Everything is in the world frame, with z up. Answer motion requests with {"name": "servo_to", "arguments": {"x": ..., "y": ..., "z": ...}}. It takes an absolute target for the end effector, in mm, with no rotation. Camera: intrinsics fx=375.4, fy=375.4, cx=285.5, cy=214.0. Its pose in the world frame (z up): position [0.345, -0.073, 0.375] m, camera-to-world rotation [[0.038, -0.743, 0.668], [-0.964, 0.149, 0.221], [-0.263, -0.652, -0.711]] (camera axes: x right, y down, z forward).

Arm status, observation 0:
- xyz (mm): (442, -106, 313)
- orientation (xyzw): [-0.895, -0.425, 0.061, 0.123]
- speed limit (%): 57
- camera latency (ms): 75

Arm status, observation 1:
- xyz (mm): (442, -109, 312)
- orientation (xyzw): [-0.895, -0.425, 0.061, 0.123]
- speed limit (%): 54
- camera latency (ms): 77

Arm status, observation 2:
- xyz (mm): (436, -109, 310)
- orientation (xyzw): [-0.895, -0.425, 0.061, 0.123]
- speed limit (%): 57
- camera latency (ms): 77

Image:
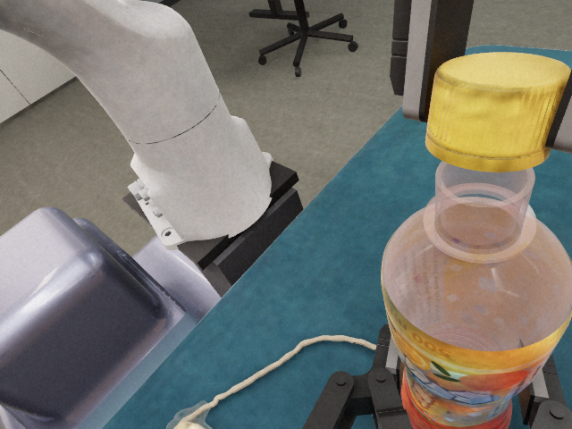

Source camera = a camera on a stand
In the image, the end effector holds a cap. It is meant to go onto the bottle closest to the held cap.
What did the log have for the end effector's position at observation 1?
(442, -109, 312)
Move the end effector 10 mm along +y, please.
{"name": "servo_to", "arguments": {"x": 436, "y": -99, "z": 310}}
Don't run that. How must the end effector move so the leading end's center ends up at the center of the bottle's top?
{"name": "servo_to", "arguments": {"x": 433, "y": -109, "z": 301}}
